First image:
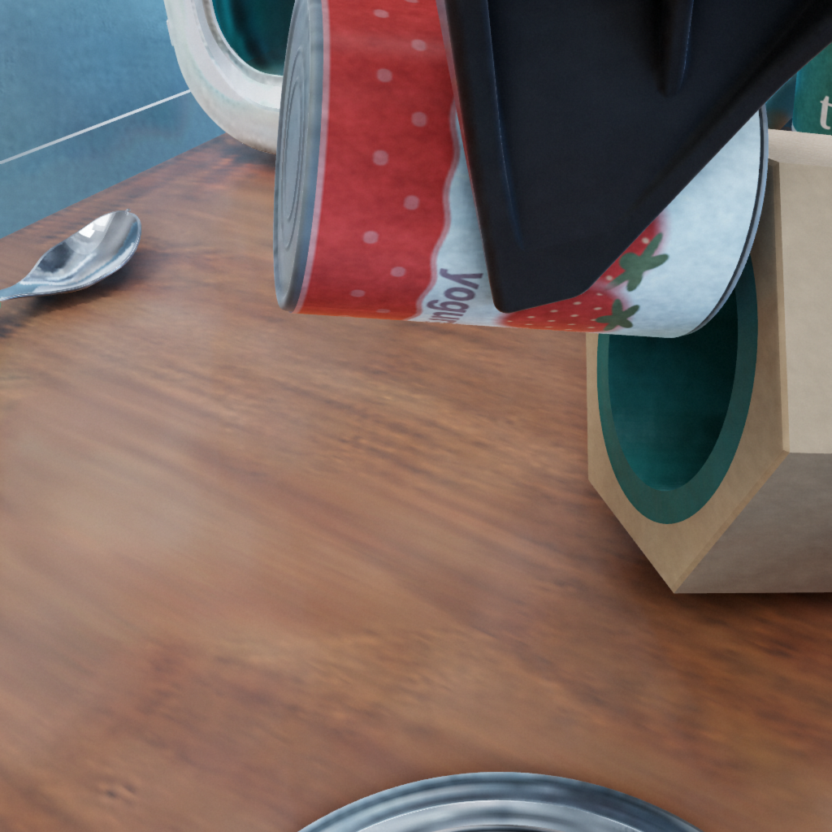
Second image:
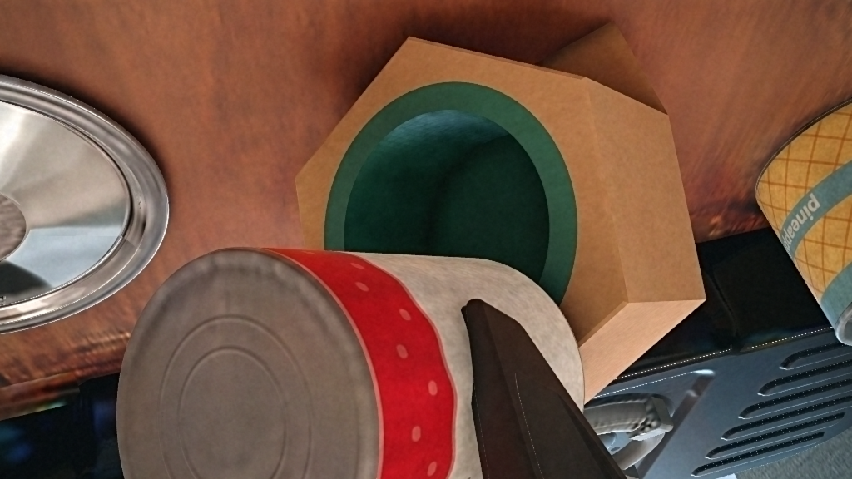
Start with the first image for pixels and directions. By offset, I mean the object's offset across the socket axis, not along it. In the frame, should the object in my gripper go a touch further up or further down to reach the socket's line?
down

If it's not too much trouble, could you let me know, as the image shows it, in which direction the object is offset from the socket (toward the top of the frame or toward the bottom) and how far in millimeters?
Toward the top of the frame, 26 mm

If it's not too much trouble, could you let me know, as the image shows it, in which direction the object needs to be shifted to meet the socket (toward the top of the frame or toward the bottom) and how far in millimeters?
Toward the bottom of the frame, 26 mm

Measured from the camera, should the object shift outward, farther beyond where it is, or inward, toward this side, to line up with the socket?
Outward

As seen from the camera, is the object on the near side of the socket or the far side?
near
